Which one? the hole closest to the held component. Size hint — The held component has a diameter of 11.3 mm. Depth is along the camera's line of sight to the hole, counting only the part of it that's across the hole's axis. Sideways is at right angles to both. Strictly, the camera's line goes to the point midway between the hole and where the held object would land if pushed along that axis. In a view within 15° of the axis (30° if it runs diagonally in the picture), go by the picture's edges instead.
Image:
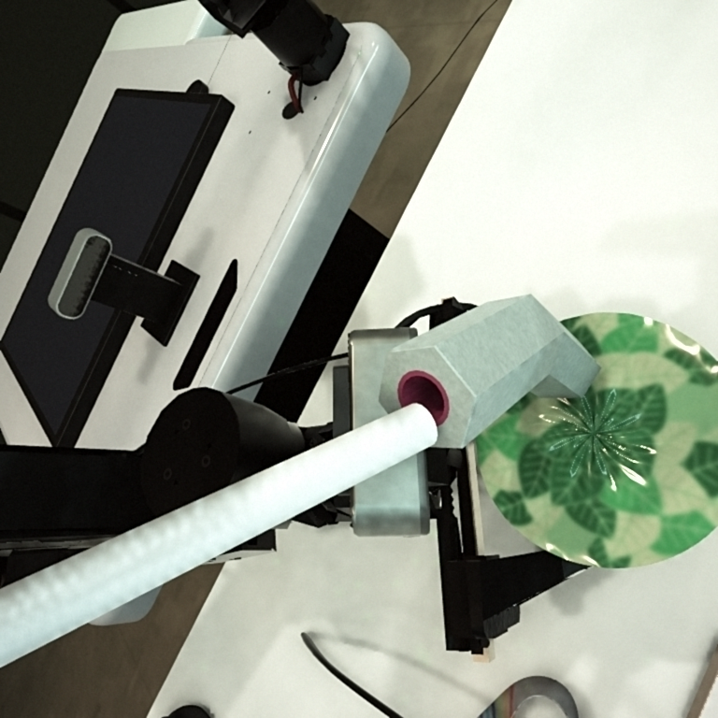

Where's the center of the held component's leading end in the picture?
(421, 424)
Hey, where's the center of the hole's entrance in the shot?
(422, 399)
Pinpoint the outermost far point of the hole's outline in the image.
(407, 410)
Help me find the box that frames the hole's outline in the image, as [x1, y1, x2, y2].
[402, 375, 444, 422]
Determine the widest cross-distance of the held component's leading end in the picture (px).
46
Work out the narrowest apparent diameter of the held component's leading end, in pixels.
25
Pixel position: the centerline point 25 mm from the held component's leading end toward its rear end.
(338, 464)
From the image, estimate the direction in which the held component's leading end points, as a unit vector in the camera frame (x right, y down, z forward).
[0.81, -0.30, 0.50]
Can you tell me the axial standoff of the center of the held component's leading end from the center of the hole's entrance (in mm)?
4
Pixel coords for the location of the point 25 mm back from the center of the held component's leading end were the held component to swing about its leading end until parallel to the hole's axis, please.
(357, 470)
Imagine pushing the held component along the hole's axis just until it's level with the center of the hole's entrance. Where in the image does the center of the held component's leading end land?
(430, 418)
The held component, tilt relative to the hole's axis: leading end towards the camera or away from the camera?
Towards
